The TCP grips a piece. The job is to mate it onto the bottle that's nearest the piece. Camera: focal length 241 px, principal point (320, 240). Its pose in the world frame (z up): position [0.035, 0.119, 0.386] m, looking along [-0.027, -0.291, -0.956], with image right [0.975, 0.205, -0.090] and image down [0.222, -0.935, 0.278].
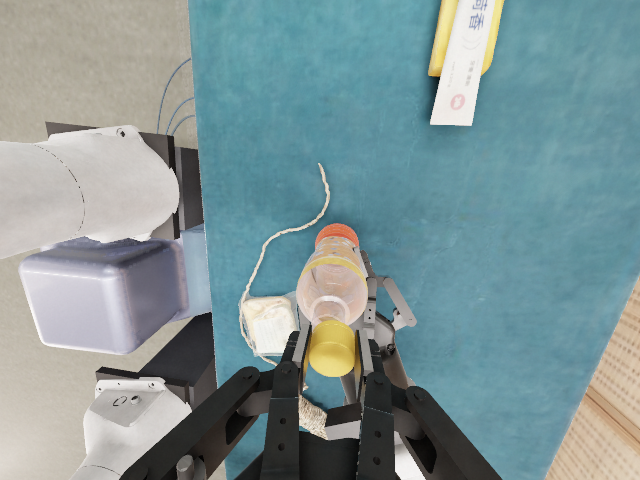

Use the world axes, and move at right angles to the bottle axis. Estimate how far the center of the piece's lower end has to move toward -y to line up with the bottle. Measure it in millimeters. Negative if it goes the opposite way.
-3.3
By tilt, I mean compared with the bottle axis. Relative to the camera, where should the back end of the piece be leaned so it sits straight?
Toward the camera
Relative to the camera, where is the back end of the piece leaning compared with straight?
Away from the camera
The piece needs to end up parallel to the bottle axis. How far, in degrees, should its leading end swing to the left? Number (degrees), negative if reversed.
0
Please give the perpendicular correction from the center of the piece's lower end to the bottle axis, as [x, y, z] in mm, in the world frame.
[-4.8, 3.3, 0.0]
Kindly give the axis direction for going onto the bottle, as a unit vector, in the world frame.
[0.00, 0.00, -1.00]
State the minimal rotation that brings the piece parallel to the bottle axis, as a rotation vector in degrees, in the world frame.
[-5, -1, 0]
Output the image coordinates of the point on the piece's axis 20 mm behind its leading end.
(331, 360)
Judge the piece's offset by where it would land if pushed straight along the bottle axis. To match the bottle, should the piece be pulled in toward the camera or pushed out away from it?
Pulled in
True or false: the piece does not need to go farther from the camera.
True
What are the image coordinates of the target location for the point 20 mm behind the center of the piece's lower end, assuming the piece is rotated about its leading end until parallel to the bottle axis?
(331, 358)
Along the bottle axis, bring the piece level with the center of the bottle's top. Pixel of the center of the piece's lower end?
(333, 335)
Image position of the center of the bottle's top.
(327, 329)
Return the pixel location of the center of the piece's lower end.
(333, 337)
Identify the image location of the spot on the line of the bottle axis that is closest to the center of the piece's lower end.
(327, 332)
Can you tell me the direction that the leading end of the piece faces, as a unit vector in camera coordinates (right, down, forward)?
[0.10, -0.36, 0.93]
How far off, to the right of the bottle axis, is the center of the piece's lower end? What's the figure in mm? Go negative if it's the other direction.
4.2
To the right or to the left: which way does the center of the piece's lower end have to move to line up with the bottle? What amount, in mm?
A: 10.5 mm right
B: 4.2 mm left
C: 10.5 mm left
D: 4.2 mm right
B
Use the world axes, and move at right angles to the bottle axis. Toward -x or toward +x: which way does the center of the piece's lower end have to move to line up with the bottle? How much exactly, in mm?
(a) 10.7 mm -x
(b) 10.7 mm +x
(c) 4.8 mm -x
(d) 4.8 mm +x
c
